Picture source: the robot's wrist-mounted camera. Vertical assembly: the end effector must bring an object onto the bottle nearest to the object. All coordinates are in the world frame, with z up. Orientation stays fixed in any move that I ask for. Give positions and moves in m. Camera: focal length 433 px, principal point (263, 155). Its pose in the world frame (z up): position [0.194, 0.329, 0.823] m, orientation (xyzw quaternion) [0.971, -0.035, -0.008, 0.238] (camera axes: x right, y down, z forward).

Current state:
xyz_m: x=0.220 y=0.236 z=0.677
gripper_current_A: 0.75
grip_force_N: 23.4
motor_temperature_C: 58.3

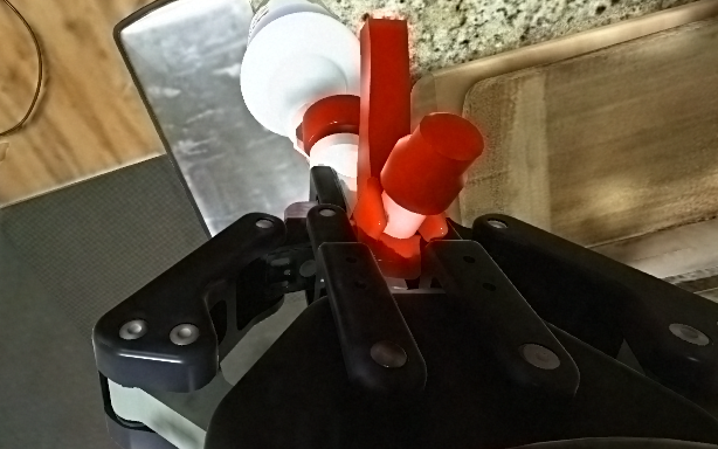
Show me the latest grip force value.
23.4 N

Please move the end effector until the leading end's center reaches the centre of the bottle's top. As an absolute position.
x=0.213 y=0.224 z=0.664
